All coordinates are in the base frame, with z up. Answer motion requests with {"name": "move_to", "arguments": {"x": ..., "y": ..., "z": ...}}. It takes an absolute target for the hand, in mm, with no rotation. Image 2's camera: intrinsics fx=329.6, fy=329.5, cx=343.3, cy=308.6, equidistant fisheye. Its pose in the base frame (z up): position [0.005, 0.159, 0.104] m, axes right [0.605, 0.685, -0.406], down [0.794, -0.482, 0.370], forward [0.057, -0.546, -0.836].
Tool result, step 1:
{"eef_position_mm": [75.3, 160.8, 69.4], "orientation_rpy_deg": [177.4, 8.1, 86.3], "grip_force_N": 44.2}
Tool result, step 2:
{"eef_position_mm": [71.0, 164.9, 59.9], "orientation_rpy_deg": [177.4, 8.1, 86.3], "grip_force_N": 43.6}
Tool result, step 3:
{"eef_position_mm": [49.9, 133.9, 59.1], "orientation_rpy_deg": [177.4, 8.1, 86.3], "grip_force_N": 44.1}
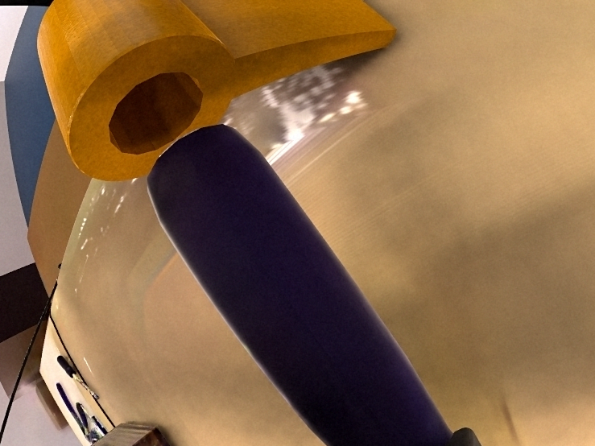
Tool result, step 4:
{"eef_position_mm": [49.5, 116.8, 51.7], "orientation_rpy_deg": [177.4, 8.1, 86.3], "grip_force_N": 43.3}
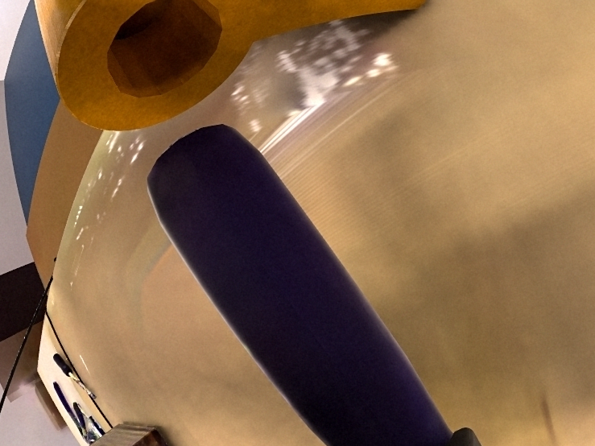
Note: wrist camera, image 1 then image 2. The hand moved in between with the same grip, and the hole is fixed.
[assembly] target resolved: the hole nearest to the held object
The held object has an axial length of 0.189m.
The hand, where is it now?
[49.5, 116.8, 51.7]
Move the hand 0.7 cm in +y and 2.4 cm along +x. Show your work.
Now at [49.5, 116.8, 51.7]
Move by [24.0, 7.0, 0.0]
x: 49.5 + 24.0 = 73.5
y: 116.8 + 7.0 = 123.8
z: 51.7 + 0.0 = 51.7
=> {"name": "move_to", "arguments": {"x": 73.5, "y": 123.8, "z": 51.7}}
